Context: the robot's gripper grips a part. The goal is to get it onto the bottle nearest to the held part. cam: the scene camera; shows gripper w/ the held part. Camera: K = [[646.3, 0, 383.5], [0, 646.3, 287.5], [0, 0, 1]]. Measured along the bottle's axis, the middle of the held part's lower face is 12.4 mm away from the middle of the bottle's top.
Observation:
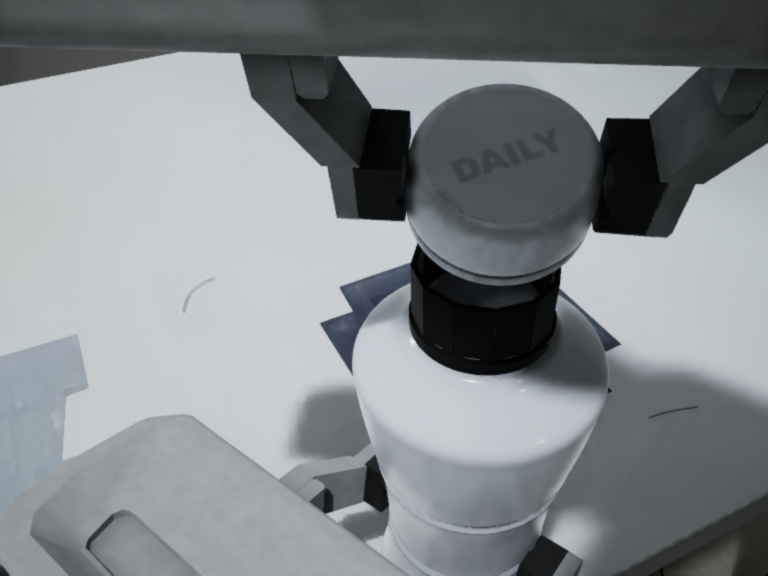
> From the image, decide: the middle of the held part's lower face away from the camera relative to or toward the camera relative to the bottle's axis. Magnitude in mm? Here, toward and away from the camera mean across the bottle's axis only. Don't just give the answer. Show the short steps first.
Bottom at (497, 205), bottle at (486, 261)
Gap along the axis ≈ 12.4 mm
Pushed straight on, it lands at (492, 249)
Its miss has a component of 12.3 px away from the camera
Scale that way ≈ 2.66 px/mm
Offset = 12.3 / 2.66 = 4.6 mm
So: Away, 4.6 mm

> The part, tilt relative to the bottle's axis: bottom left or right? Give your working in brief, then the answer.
Bottom at (497, 205)
10 mm back along its center line: (501, 178)
If it were straight, that would be at (500, 165)
The difference has a component of 1.7 px right
At about 4.84 px/mm, that's 1.7 / 4.84 = 0.4 mm
Its back end leans asin(0.4 / 10) = 2° that way, so its bottom points left
So: Left

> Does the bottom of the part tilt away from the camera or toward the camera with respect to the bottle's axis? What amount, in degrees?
Away, 23 deg
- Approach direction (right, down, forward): [0.04, 0.75, 0.66]
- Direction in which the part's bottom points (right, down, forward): [0.07, 0.43, 0.90]
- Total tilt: 23 deg
